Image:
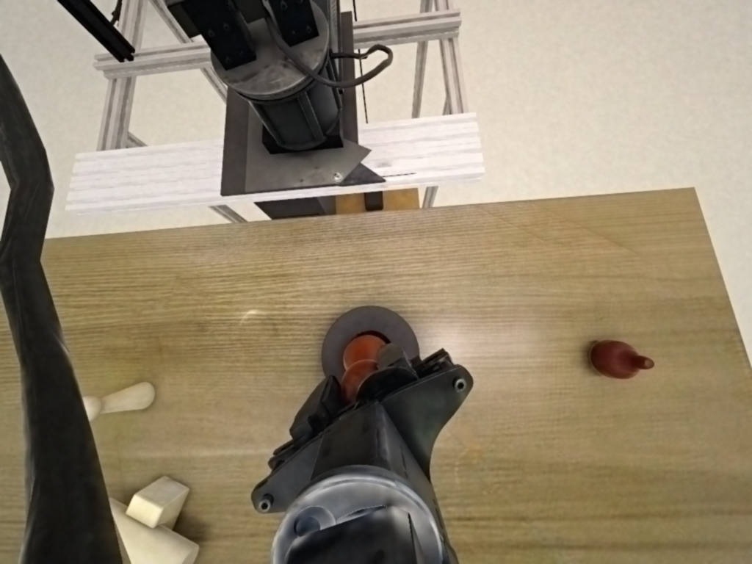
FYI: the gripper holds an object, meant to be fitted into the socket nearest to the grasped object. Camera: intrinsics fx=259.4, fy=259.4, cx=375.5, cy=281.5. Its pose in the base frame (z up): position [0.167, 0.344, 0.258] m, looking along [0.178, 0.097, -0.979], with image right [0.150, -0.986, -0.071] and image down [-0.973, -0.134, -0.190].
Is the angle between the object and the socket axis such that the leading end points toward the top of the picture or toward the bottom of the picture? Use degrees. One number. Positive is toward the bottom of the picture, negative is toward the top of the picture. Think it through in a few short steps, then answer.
Leading end at (367, 358)
30 mm back along its center line: (367, 371)
If it were straight, that would be at (363, 362)
The difference has a component of 8.9 px toward the bottom of the picture
At about 1.45 px/mm, that's 8.9 / 1.45 = 6.1 mm
Its tail end leans asin(6.1 / 30) = 12° that way, so its leading end points toward the top of the picture
=> -12

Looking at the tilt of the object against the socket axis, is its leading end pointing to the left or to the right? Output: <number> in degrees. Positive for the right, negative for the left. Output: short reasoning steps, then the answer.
Leading end at (367, 358)
30 mm back along its center line: (367, 371)
If it were straight, that would be at (363, 362)
The difference has a component of 4.0 px to the right
At about 1.38 px/mm, that's 4.0 / 1.38 = 2.9 mm
Its tail end leans asin(2.9 / 30) = 6° that way, so its leading end points to the left
=> -6

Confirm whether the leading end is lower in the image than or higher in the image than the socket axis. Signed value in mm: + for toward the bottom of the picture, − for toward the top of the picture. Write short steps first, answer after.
Leading end at (367, 358), socket at (369, 354)
Gap along the axis ≈ 12.2 mm
Pushed straight in, it lands at (368, 357)
Its miss has a component of 2.2 px toward the bottom of the picture
Scale that way ≈ 1.18 px/mm
Offset = 2.2 / 1.18 = 1.9 mm
=> 1.9

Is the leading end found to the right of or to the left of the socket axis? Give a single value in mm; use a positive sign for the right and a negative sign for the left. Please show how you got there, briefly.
Leading end at (367, 358), socket at (369, 354)
Gap along the axis ≈ 12.2 mm
Pushed straight in, it lands at (368, 357)
Its miss has a component of 1.0 px to the left
Scale that way ≈ 1.13 px/mm
Offset = 1.0 / 1.13 = 0.9 mm
=> -0.9

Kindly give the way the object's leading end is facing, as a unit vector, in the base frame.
[0.19, 0.13, -0.97]

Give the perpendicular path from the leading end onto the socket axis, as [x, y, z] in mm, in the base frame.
[1.9, -0.6, 0.0]

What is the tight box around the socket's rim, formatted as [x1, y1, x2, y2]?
[346, 330, 394, 380]

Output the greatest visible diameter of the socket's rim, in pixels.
50

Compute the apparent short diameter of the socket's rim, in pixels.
48

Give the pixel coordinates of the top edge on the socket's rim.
(370, 330)

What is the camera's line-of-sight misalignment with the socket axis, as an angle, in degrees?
7
